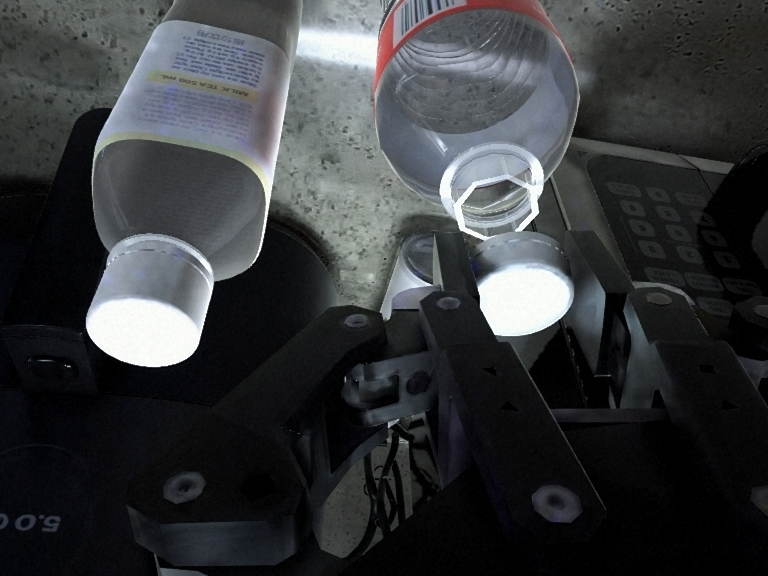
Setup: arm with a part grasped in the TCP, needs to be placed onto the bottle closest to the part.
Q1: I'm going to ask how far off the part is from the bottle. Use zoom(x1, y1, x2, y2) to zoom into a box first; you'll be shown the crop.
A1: zoom(440, 150, 640, 350)
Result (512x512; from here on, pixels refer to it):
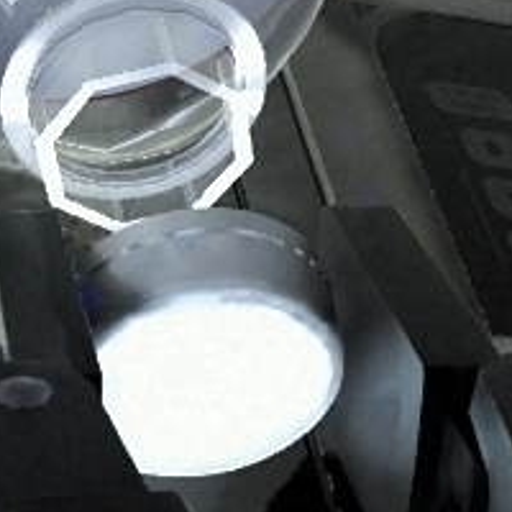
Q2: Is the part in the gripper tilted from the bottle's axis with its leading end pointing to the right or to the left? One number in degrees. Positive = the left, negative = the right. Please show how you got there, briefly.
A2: Leading end at (186, 309)
10 mm back along its center line: (202, 381)
If it were straight, that would be at (203, 381)
The difference has a component of 1.1 px to the left
At about 10.43 px/mm, that's 1.1 / 10.43 = 0.1 mm
Its rear end leans asin(0.1 / 10) = 1° that way, so its leading end points to the right
Answer: -1
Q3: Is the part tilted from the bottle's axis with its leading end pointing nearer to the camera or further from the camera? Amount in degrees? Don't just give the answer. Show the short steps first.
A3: Leading end at (186, 309)
10 mm back along its center line: (202, 381)
If it were straight, that would be at (203, 381)
The difference has a component of 0.3 px nearer to the camera
At about 6.81 px/mm, that's 0.3 / 6.81 = 0.0 mm
Its rear end leans asin(0.0 / 10) = 0° that way
Answer: 0°
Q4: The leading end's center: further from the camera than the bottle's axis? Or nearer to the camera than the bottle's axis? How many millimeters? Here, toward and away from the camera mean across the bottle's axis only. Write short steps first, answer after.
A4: Leading end at (186, 309), bottle at (145, 152)
Gap along the axis ≈ 15.3 mm
Pushed straight on, it lands at (163, 211)
Its miss has a component of 61.4 px further from the camera
Scale that way ≈ 7.05 px/mm
Offset = 61.4 / 7.05 = 8.7 mm
Answer: Further, 8.7 mm
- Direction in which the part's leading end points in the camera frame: [-0.01, -0.72, 0.70]
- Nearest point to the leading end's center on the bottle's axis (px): (169, 250)
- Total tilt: 1°
